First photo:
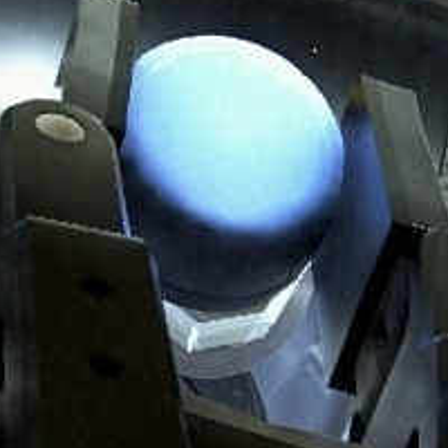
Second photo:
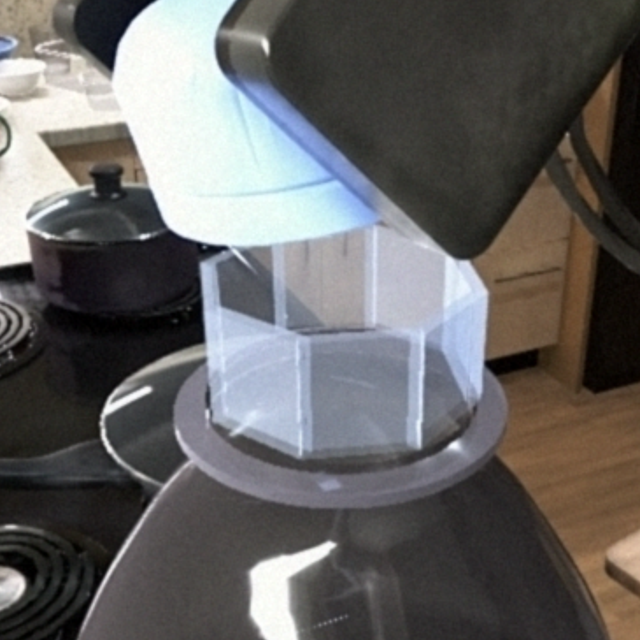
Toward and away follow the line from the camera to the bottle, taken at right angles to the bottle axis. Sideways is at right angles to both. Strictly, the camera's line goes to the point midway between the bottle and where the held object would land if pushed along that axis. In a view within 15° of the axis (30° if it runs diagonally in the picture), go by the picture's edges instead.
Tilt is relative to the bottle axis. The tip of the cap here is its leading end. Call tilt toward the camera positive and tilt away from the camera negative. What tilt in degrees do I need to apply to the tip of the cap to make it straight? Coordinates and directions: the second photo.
+2.9°
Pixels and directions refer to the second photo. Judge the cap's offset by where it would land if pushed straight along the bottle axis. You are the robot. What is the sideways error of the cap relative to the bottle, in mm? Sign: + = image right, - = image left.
+0.9 mm
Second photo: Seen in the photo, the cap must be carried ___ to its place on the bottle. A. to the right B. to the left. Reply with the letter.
B
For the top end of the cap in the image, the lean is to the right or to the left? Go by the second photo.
left
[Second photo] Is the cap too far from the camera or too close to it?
Too close to the camera, by 3.5 mm.
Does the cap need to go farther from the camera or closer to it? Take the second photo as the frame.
Farther from the camera, by 3.5 mm.
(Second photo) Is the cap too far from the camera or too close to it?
Too close to the camera, by 3.5 mm.
